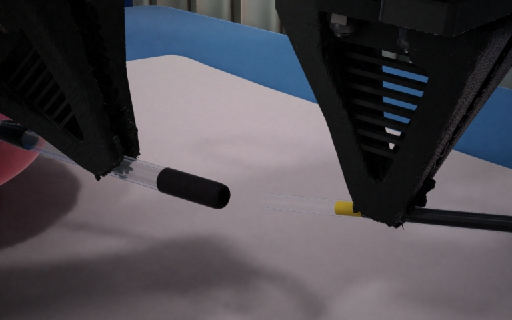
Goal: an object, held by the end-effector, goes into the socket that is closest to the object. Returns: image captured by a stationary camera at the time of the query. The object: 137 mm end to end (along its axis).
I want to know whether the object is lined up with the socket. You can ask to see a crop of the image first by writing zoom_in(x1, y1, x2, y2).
zoom_in(180, 120, 340, 280)
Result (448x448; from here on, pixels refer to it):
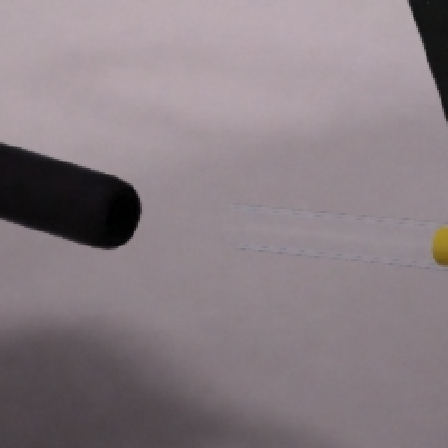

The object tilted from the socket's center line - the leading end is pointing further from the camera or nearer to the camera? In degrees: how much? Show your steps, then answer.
If it were straight, the object would be seen about 57° from end-on
It's seen about 54° from end-on
Its rear end leans 57 - 54 = 3° nearer to the camera, so its leading end points further from the camera
So: further, 3°

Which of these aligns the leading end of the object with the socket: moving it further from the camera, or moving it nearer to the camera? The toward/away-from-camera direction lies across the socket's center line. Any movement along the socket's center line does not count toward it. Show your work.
Leading end at (232, 226), socket at (120, 216)
Gap along the axis ≈ 11.8 mm
Pushed straight in, it lands at (159, 201)
Its miss has a component of 31.6 px further from the camera
Scale that way ≈ 4.44 px/mm
Offset = 31.6 / 4.44 = 7.1 mm
So: nearer

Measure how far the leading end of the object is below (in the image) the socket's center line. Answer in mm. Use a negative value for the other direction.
-3.5

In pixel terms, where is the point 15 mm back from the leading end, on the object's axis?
(331, 235)

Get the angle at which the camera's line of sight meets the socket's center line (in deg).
55°

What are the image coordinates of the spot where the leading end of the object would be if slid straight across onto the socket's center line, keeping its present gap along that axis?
(194, 242)
